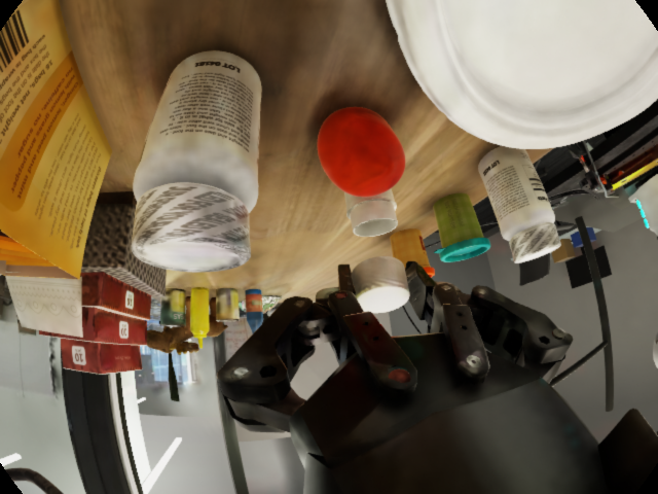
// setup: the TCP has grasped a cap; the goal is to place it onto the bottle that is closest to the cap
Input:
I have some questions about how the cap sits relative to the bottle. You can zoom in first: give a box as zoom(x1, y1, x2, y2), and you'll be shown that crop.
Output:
zoom(270, 200, 430, 360)
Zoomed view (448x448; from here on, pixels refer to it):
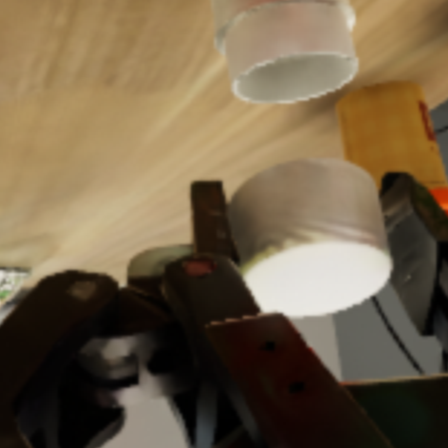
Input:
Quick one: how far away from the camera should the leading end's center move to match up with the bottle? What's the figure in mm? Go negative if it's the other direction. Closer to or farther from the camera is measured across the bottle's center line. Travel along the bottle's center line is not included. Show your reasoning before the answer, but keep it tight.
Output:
Leading end at [302, 204], bottle at [295, 80]
Gap along the axis ≈ 28.8 mm
Pushed straight on, it lands at [281, 82]
Its miss has a component of 0.2 px farther from the camera
Scale that way ≈ 1.59 px/mm
Offset = 0.2 / 1.59 = 0.1 mm
So: -0.1
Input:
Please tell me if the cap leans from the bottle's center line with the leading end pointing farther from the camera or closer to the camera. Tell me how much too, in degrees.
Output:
21° farther
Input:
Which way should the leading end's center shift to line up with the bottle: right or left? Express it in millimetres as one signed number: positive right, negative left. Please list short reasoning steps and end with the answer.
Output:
Leading end at [302, 204], bottle at [295, 80]
Gap along the axis ≈ 28.8 mm
Pushed straight on, it lands at [281, 82]
Its miss has a component of 13.8 px left
Scale that way ≈ 4.36 px/mm
Offset = 13.8 / 4.36 = 3.2 mm
So: +3.2
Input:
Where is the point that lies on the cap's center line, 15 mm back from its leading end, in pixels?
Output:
[312, 263]
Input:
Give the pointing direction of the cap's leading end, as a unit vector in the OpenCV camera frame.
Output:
[-0.03, -0.76, 0.64]
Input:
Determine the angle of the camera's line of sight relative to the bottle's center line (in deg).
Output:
69
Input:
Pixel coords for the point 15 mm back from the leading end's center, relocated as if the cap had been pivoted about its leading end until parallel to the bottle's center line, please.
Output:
[313, 271]
